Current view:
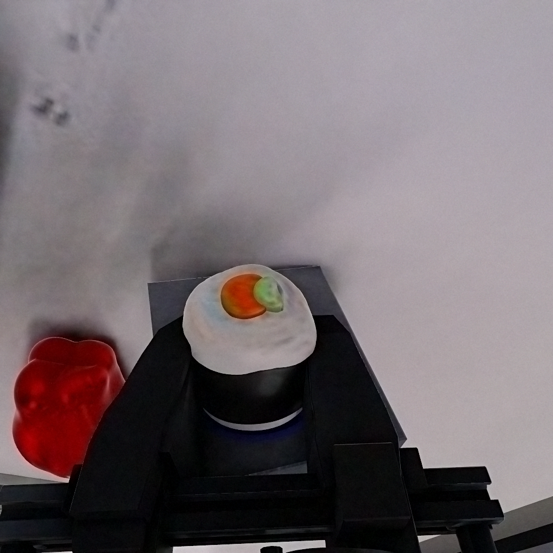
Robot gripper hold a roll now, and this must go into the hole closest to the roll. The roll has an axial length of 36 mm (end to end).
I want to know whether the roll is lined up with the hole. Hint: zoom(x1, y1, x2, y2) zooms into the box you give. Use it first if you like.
zoom(120, 240, 390, 510)
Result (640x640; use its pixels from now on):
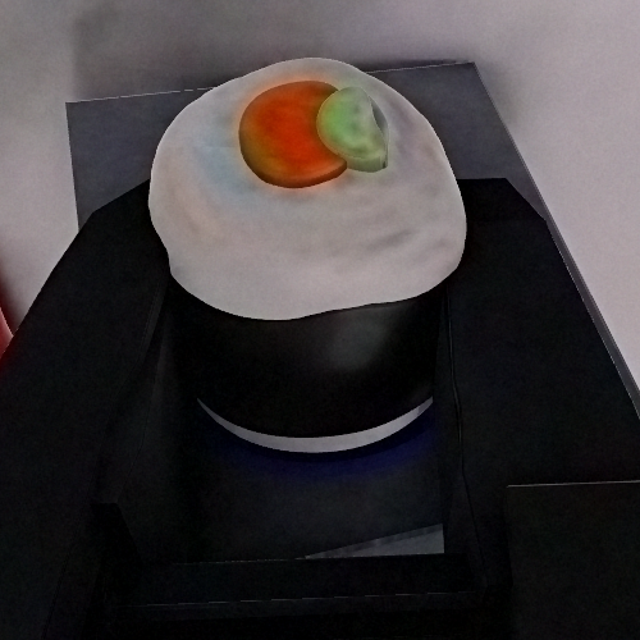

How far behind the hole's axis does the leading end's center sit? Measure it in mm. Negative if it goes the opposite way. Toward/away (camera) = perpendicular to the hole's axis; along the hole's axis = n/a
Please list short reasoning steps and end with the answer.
Leading end at (318, 338), hole at (316, 335)
Gap along the axis ≈ 2.5 mm
Pushed straight in, it lands at (316, 348)
Its miss has a component of 13.6 px toward the viewer
Scale that way ≈ 6.75 px/mm
Offset = 13.6 / 6.75 = 2.0 mm
Answer: -2.0

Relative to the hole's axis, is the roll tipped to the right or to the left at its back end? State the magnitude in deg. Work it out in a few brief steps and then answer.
Leading end at (318, 338)
30 mm back along its center line: (310, 177)
If it were straight, that would be at (346, 186)
The difference has a component of 37.1 px to the left
At about 9.34 px/mm, that's 37.1 / 9.34 = 4.0 mm
Its back end leans asin(4.0 / 30) = 8° that way, so its leading end points to the right
Answer: 8 degrees left

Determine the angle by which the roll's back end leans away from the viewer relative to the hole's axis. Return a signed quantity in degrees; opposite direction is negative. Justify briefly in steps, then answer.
Leading end at (318, 338)
30 mm back along its center line: (310, 177)
If it were straight, that would be at (346, 186)
The difference has a component of 3.3 px away from the viewer
At about 7.11 px/mm, that's 3.3 / 7.11 = 0.5 mm
Its back end leans asin(0.5 / 30) = 1° that way, so its leading end points toward the viewer
Answer: 1
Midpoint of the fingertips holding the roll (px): (309, 246)
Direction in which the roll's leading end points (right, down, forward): [-0.01, 0.74, 0.67]
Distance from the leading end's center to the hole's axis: 2.0 mm
